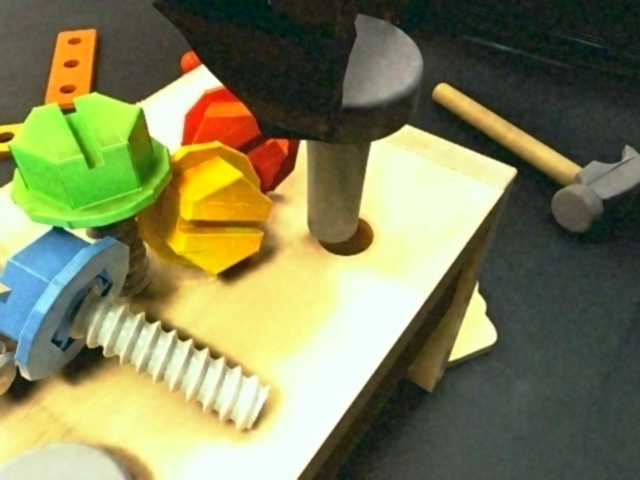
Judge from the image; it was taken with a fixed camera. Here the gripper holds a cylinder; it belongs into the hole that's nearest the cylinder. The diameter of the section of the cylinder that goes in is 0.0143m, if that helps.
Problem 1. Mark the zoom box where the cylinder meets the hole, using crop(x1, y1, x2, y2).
crop(260, 100, 480, 320)
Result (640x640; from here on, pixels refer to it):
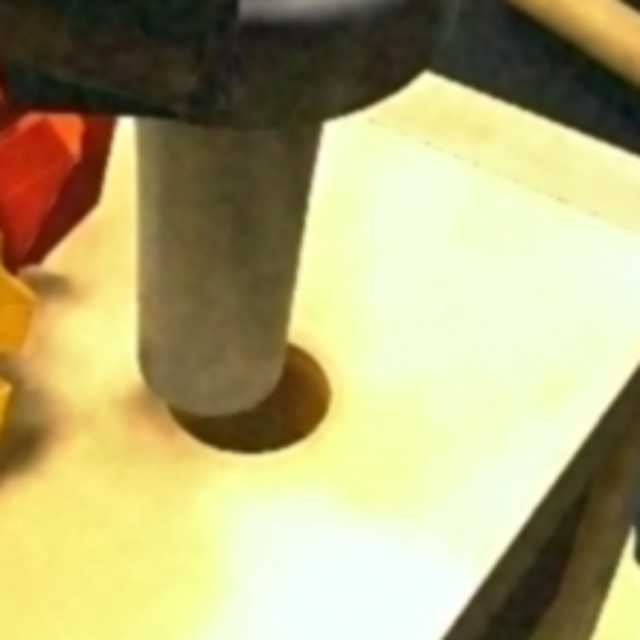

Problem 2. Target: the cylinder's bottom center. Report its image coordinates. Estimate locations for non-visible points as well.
(210, 359)

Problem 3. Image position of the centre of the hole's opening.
(247, 390)

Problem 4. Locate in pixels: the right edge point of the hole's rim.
(331, 394)

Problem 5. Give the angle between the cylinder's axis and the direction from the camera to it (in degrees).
39

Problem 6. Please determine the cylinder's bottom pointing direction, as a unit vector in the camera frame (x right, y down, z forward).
[-0.03, 0.60, 0.80]

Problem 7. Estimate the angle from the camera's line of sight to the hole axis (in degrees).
43

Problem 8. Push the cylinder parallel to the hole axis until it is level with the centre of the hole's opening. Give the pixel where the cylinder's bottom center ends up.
(209, 383)

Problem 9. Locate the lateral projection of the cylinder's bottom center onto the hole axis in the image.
(249, 366)

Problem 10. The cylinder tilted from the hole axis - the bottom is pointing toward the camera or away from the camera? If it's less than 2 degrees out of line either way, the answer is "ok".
Away

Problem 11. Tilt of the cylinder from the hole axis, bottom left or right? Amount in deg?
1 degree left

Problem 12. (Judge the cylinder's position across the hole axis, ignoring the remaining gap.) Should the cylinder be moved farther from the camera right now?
No
